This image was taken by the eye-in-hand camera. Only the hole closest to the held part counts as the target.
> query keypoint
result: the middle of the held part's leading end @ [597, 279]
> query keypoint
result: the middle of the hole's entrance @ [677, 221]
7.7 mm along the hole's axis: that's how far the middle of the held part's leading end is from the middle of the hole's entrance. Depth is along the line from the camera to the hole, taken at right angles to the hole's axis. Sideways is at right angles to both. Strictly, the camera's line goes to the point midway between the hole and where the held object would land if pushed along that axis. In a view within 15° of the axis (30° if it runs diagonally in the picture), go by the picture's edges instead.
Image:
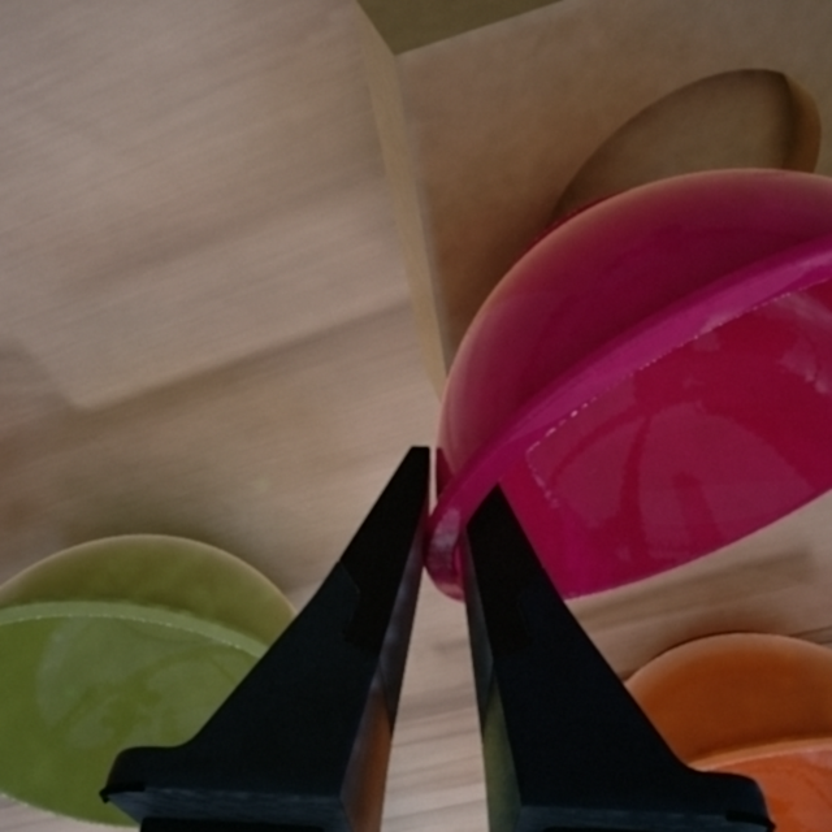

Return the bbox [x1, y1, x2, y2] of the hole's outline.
[535, 68, 820, 335]

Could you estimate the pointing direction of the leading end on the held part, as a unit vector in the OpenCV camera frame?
[-0.32, -0.79, 0.52]

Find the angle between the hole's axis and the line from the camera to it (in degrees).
53.1

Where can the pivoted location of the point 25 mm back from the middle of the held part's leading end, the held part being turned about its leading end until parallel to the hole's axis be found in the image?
[655, 357]

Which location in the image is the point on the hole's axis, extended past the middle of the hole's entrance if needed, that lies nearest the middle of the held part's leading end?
[695, 241]

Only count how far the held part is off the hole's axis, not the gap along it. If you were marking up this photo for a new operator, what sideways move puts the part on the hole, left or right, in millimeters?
Right, 21 mm

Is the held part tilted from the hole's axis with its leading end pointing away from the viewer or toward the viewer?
toward

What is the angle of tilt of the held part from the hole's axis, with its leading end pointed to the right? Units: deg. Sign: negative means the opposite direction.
+3.5

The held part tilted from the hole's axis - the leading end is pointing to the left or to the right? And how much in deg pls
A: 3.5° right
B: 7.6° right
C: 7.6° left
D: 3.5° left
A
